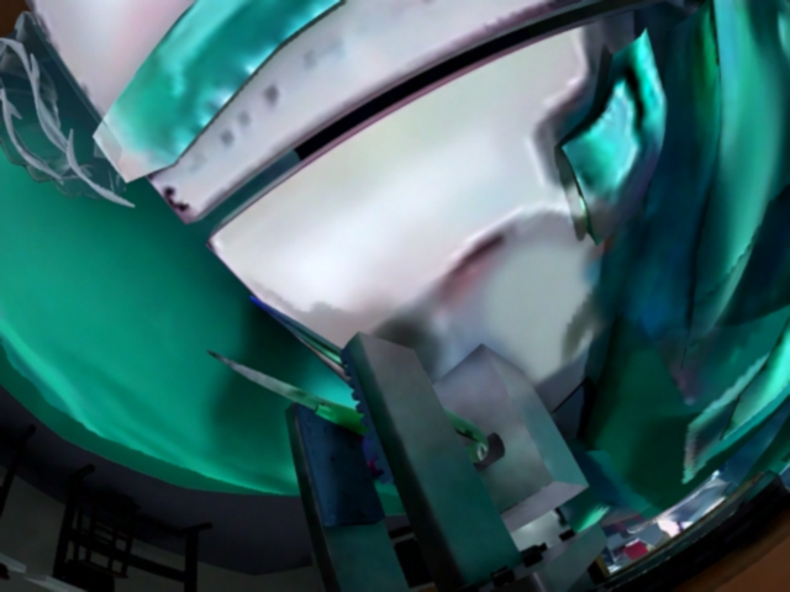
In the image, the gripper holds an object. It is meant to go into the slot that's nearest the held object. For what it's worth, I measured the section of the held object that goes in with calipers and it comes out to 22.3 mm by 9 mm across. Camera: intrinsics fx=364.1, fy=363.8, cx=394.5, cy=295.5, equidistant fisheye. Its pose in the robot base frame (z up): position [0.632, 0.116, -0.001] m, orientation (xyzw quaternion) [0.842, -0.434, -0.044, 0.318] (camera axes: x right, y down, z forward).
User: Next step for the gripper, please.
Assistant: Tilt the object's tail end 4.0° toward the bottom of the picture and 2.6° toward the viewer, pivoting on its leading end. Shift the object 2.2 mm toward the bottom of the picture and 1.8 mm away from the viewer. Then push it straight in.
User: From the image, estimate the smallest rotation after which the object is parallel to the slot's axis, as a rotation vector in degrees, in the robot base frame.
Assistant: [5, 0, 1]
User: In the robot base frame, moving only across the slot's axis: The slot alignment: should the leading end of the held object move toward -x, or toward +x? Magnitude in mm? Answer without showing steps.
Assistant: -x, 2.8 mm
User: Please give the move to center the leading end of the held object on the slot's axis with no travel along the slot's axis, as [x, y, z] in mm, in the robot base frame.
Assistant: [-2.8, 0.2, 0.3]
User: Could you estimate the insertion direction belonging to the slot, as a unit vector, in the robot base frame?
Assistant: [-0.06, -1.00, 0.00]
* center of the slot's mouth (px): (479, 456)
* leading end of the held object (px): (480, 451)
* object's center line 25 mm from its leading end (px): (443, 436)
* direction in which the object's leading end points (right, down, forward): [0.72, 0.52, 0.46]
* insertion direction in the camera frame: [0.72, 0.46, 0.52]
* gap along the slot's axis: 3.1 mm
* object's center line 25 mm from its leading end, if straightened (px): (444, 441)
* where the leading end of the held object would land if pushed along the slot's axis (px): (484, 453)
